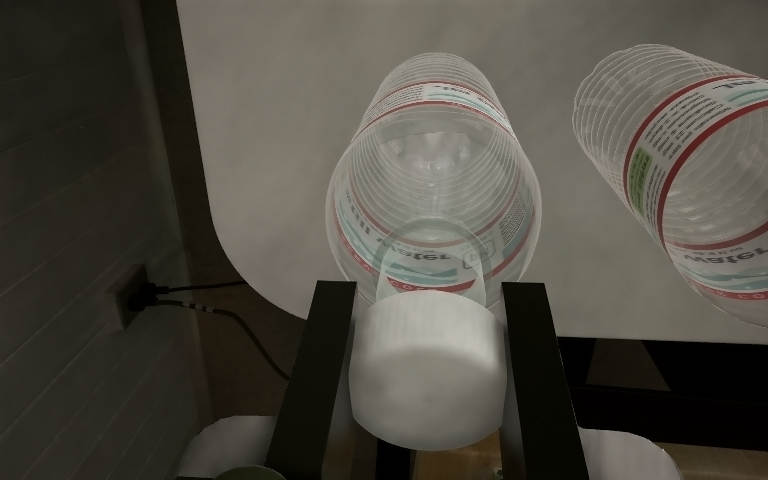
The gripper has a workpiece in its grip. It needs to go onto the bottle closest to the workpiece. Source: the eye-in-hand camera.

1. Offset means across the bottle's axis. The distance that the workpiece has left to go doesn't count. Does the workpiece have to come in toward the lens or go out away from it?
out
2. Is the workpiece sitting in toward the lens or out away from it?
in
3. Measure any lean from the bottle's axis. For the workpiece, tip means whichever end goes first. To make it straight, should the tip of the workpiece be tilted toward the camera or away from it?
The tip should be tilted 11° away from the camera.
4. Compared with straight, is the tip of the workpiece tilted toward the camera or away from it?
The tip is tilted 11° toward the camera.
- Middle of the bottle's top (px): (431, 275)
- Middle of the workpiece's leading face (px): (428, 350)
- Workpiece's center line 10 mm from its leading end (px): (426, 397)
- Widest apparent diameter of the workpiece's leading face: 160 px
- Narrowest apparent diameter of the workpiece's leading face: 111 px
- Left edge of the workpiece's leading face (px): (349, 347)
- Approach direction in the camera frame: [0.09, -0.42, 0.90]
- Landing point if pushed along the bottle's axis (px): (431, 256)
